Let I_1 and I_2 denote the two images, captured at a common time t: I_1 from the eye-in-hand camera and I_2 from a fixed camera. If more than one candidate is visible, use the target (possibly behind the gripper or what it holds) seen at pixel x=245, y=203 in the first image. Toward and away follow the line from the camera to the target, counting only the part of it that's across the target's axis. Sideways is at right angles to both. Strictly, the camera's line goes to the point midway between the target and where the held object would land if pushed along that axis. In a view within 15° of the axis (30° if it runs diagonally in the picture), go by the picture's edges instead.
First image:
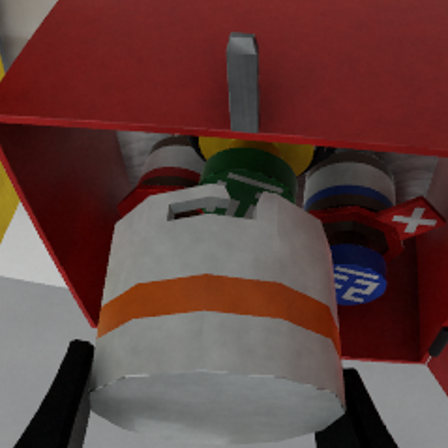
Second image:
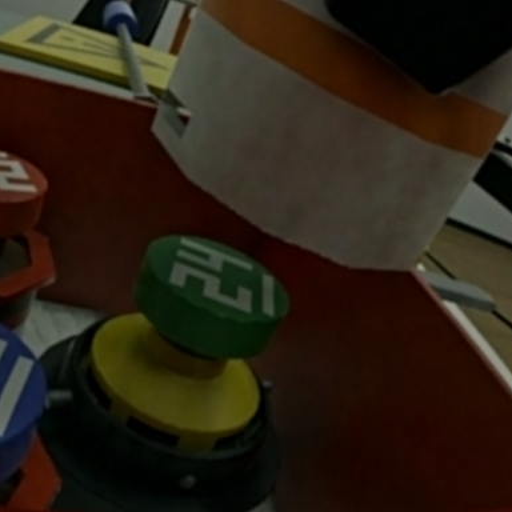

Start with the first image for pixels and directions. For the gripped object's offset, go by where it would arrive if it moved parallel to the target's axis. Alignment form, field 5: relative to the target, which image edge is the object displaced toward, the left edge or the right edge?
Left edge
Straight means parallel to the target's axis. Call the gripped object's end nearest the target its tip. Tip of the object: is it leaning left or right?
Left.
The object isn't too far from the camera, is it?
No, it isn't.
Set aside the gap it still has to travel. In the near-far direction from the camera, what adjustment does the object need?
Move it farther from the camera.
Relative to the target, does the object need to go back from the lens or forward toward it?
Back from the lens, 7.5 mm.
